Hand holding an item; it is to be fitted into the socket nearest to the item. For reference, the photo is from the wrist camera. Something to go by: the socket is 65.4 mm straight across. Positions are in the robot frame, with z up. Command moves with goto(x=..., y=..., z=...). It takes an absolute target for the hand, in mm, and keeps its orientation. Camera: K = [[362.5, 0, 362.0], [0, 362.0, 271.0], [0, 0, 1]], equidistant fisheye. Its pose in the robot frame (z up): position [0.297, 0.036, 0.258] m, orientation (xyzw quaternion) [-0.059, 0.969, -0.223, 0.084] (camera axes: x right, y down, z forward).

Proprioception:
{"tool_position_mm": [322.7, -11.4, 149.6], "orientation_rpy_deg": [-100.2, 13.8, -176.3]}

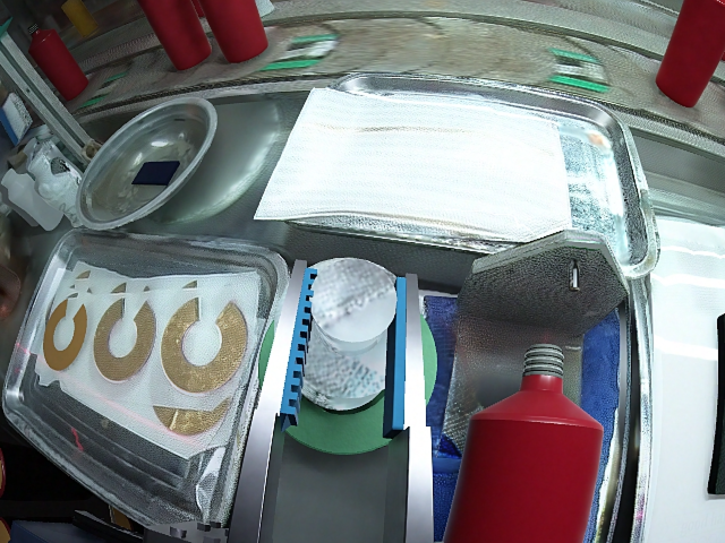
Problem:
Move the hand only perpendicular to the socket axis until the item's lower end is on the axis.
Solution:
goto(x=322.5, y=-11.3, z=149.6)
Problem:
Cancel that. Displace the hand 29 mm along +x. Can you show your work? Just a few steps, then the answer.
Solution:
Now at [322.7, -11.4, 149.6]
Move by [29.0, 0.0, 0.0]
x: 322.7 + 29.0 = 351.7
y: -11.4 + 0.0 = -11.4
z: 149.6 + 0.0 = 149.6
=> goto(x=351.7, y=-11.4, z=149.6)
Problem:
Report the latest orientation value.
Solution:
[-100.2, 13.8, -176.3]
